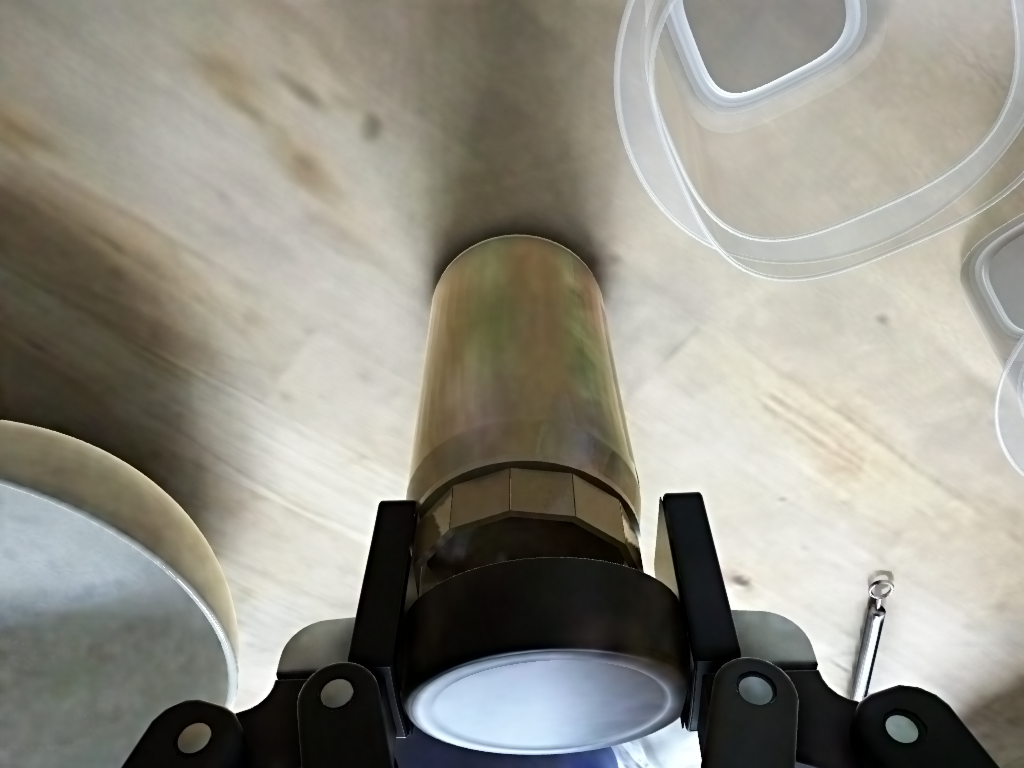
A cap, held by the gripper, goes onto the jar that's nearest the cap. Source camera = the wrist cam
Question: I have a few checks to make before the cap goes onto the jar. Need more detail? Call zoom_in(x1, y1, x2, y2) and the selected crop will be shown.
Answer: zoom_in(270, 248, 790, 768)
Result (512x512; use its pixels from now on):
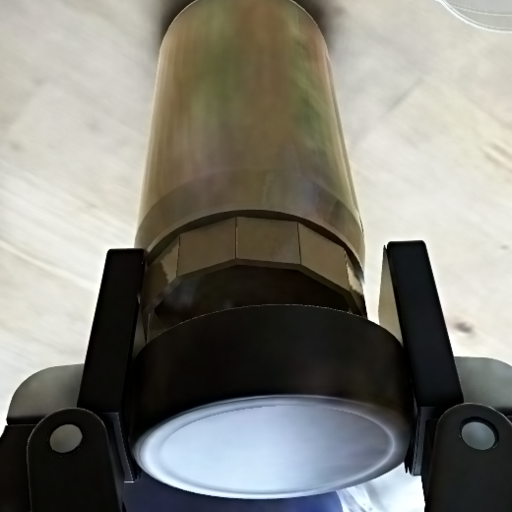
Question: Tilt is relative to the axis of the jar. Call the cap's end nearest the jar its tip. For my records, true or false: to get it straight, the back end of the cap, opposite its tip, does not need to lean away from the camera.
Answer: True
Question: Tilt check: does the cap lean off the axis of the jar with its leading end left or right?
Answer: left
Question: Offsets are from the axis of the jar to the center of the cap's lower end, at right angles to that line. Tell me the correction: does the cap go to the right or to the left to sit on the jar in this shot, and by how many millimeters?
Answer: To the left, 3.1 millimeters
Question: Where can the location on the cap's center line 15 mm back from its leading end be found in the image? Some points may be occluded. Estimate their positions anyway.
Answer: (274, 454)
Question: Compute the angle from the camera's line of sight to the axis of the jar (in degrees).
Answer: 50 deg
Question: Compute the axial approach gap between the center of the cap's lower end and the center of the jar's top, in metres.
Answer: 0.0059 m
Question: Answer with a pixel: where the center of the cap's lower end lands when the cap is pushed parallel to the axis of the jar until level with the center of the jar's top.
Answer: (268, 343)
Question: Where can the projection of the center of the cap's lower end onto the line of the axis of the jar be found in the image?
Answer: (251, 369)
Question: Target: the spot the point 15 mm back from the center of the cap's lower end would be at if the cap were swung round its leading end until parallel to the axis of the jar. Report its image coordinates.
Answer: (271, 445)
